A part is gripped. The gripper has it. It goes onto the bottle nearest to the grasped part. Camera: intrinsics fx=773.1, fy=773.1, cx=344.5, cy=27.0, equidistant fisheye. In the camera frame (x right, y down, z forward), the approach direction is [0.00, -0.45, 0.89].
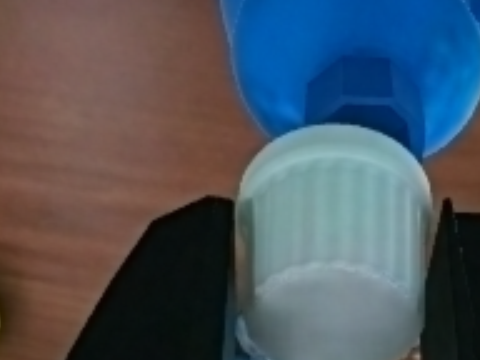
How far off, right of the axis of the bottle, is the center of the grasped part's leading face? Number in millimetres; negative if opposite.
-4.3
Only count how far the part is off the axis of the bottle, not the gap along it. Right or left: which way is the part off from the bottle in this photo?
It's off to the left.
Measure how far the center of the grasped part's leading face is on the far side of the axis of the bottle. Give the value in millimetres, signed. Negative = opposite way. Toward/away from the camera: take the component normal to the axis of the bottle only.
-4.7
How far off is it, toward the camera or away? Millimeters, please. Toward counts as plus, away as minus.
+4.7 mm
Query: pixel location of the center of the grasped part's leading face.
(334, 198)
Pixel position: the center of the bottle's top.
(363, 148)
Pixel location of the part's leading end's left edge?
(240, 199)
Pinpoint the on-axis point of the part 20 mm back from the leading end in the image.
(333, 306)
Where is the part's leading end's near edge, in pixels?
(332, 119)
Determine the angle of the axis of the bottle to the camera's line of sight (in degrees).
36°
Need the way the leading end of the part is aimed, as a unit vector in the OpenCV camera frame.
[0.00, -0.45, 0.89]
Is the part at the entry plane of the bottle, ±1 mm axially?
no
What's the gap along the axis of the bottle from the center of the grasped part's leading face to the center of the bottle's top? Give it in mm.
18.3 mm
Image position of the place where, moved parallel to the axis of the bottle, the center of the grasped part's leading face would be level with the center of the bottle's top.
(335, 124)
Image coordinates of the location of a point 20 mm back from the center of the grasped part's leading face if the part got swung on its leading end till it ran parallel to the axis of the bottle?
(333, 306)
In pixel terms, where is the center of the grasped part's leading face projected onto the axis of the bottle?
(366, 224)
